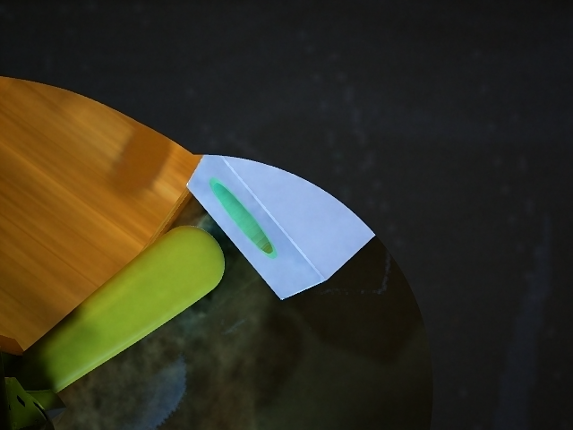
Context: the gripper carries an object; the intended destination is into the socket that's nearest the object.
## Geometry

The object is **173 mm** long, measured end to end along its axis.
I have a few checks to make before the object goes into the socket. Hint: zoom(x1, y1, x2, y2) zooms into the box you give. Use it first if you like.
zoom(30, 80, 380, 430)
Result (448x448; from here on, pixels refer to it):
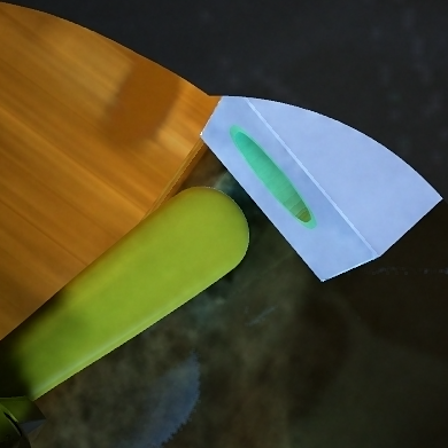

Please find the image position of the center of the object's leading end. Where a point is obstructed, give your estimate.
(238, 206)

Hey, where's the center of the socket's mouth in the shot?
(272, 177)

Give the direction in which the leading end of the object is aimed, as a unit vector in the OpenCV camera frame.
[0.73, -0.55, 0.40]

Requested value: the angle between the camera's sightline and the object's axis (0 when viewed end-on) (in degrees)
73

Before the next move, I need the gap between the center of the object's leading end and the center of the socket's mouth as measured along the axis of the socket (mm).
10.9

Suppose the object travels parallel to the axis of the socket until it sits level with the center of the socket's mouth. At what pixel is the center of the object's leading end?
(269, 181)

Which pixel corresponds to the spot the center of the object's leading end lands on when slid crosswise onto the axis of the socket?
(240, 203)

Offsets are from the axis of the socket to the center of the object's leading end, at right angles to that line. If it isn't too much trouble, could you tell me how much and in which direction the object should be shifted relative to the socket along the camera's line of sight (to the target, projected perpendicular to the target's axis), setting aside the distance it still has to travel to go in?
3.2 mm toward the camera

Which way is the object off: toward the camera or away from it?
Away from the camera, 3.2 mm.

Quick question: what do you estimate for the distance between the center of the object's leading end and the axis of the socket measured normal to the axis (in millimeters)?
3.2
